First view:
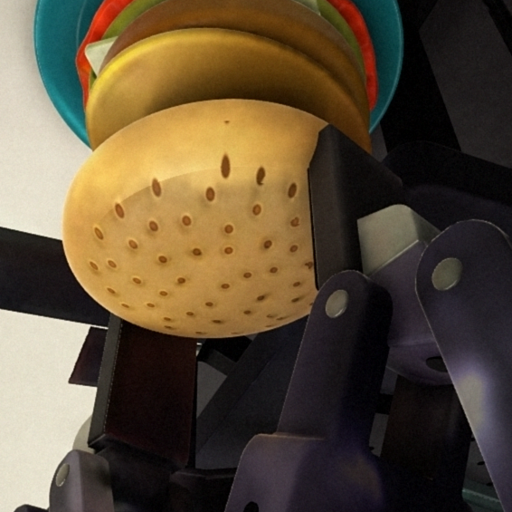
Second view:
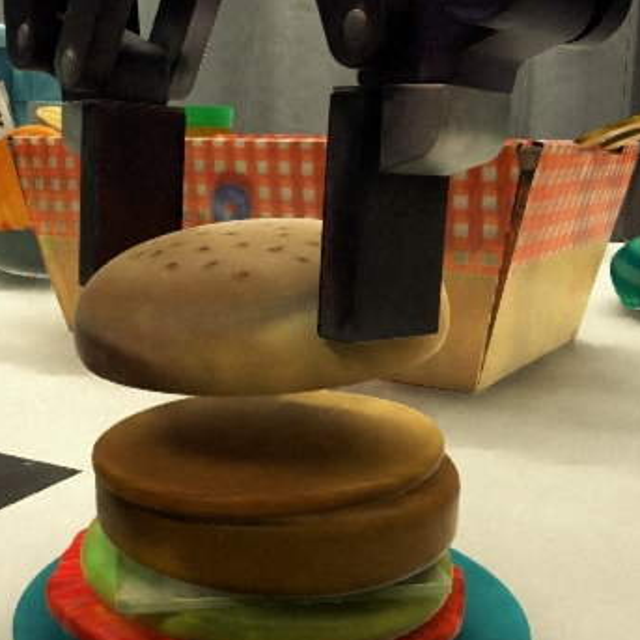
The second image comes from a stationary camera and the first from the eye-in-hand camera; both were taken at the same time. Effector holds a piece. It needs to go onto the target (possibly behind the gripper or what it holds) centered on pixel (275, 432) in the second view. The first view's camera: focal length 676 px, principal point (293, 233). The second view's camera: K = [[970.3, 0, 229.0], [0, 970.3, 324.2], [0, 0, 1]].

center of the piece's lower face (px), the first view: (223, 212)
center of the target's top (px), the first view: (237, 152)
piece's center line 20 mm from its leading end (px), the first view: (231, 285)
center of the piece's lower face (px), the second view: (261, 341)
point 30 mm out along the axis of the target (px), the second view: (278, 272)
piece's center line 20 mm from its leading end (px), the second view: (255, 235)
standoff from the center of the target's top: 16 mm
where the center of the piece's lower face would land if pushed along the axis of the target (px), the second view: (260, 426)
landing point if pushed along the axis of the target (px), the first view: (223, 163)
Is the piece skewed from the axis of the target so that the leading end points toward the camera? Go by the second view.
no
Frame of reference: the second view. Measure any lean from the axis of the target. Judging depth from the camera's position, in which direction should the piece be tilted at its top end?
Away from the camera's position
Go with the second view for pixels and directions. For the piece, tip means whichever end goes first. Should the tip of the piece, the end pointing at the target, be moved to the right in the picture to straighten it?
No
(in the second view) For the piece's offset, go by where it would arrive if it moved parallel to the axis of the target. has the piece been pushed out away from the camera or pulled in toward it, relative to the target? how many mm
pushed out away from the camera, 4 mm
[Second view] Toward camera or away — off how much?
4 mm away from the camera.
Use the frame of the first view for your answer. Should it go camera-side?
Yes.
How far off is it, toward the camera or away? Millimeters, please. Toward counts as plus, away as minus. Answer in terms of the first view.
-3 mm
